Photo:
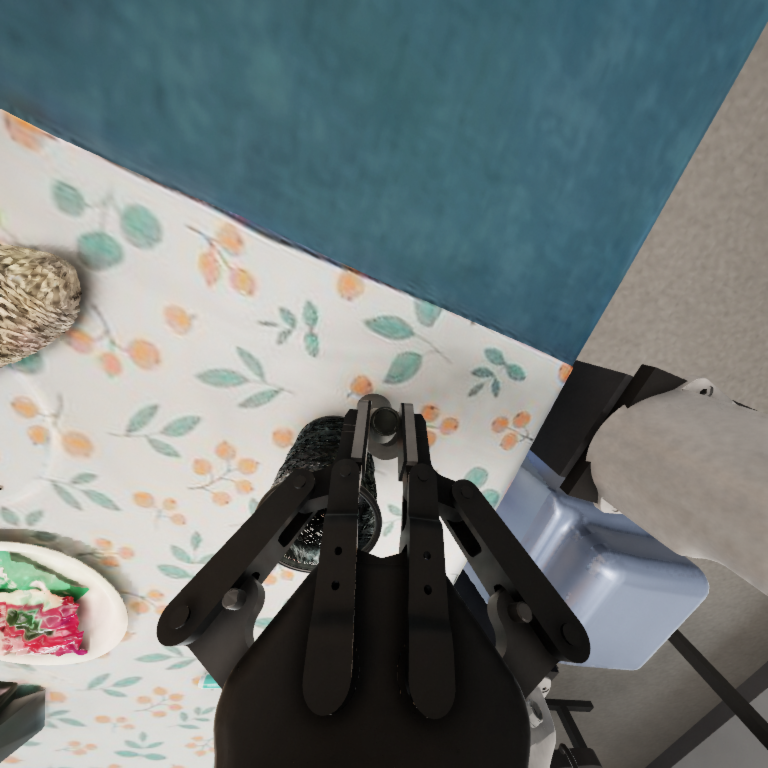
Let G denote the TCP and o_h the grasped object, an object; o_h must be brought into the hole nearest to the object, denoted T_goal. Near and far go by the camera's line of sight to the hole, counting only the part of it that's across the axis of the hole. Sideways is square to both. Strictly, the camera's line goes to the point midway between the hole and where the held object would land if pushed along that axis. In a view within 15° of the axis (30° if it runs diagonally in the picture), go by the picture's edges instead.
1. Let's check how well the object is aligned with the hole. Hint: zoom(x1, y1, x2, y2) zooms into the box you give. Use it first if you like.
zoom(350, 370, 460, 480)
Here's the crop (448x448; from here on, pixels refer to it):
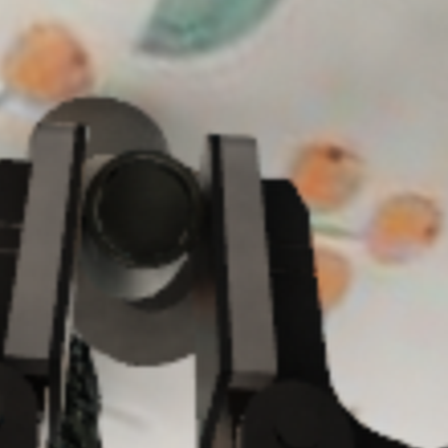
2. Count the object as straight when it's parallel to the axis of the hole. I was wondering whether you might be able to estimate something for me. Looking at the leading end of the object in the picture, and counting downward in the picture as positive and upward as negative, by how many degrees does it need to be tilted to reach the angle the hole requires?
-8°
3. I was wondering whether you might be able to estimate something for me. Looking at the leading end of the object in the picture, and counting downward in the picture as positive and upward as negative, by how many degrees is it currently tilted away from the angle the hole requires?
+8°
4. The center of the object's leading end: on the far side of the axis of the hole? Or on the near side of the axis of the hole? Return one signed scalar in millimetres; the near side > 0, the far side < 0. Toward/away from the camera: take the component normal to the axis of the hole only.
11.4
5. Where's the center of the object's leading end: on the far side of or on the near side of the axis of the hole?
near side
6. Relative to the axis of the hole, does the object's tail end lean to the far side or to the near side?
near side
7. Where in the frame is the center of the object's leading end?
[129, 246]
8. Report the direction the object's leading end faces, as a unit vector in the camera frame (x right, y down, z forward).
[-0.06, 0.31, 0.95]
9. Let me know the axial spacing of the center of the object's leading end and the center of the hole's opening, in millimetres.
17.6 mm
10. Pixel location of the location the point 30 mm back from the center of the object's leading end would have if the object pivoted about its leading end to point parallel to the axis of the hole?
[191, 271]
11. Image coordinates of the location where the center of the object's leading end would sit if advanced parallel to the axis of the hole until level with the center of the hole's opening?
[102, 236]
